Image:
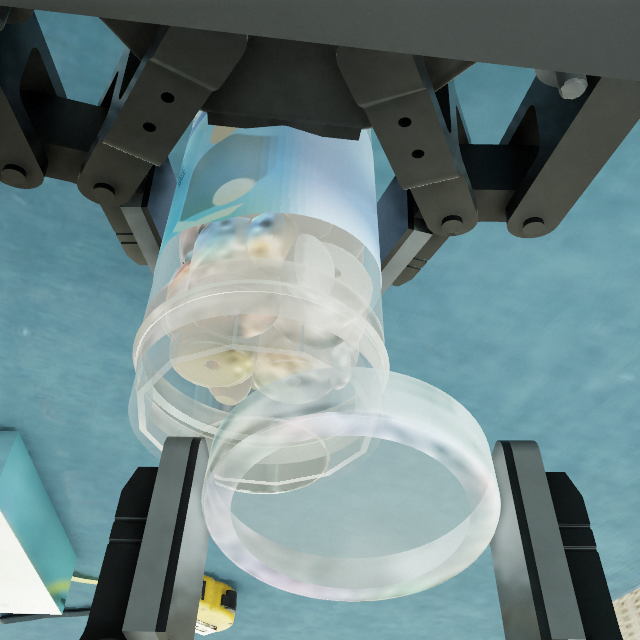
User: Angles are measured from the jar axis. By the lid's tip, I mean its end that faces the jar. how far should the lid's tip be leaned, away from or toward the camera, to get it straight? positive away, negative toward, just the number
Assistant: -10°

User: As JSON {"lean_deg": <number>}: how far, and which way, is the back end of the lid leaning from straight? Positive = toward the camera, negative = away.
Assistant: {"lean_deg": 10}

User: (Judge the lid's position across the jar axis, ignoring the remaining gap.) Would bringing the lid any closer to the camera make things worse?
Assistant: No

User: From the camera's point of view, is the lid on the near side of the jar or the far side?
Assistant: The far side.

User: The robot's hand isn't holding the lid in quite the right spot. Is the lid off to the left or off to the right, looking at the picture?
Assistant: It's off to the right.

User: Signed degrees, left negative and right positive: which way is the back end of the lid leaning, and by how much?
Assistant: -2°
